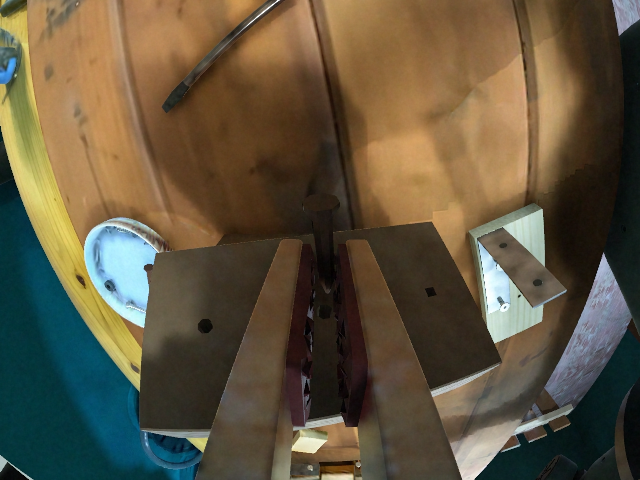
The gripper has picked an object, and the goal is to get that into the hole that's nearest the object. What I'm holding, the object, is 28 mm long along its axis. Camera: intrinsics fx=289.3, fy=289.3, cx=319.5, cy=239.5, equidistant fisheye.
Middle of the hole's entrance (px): (324, 311)
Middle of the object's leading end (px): (327, 292)
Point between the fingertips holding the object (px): (323, 272)
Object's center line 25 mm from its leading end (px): (321, 212)
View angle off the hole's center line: 26.9°
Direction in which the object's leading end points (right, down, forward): [0.07, 0.81, 0.58]
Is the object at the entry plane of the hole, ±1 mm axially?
No
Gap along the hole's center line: 12 mm
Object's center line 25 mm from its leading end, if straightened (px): (336, 229)
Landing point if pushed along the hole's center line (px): (324, 311)
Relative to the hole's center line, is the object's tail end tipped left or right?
Left
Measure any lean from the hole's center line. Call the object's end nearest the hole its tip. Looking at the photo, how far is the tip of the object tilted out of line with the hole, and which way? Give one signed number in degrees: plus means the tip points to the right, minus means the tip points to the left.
8.6°
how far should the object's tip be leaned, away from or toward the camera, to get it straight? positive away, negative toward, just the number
+12.7°
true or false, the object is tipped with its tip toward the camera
true
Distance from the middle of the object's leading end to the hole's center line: 0 mm
